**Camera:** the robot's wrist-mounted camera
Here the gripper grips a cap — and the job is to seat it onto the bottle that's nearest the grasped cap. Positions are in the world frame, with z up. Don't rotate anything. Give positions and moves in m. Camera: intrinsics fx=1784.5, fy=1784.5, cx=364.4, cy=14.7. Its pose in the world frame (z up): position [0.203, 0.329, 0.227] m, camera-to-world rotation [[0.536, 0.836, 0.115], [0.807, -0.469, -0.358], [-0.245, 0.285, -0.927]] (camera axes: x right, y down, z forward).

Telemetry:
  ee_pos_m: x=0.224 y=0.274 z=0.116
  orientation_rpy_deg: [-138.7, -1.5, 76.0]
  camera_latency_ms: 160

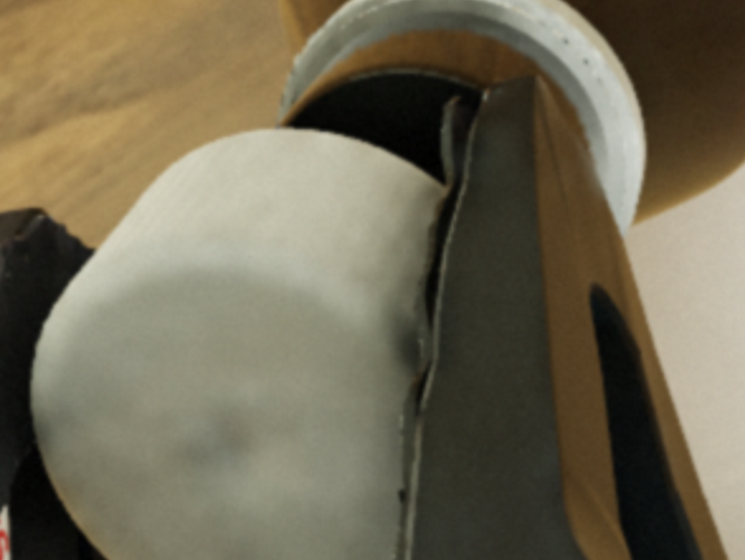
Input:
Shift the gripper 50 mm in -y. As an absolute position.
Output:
x=0.224 y=0.224 z=0.116

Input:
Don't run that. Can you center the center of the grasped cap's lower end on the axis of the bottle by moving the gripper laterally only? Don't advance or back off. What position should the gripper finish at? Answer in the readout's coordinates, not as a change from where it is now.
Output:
x=0.223 y=0.280 z=0.116
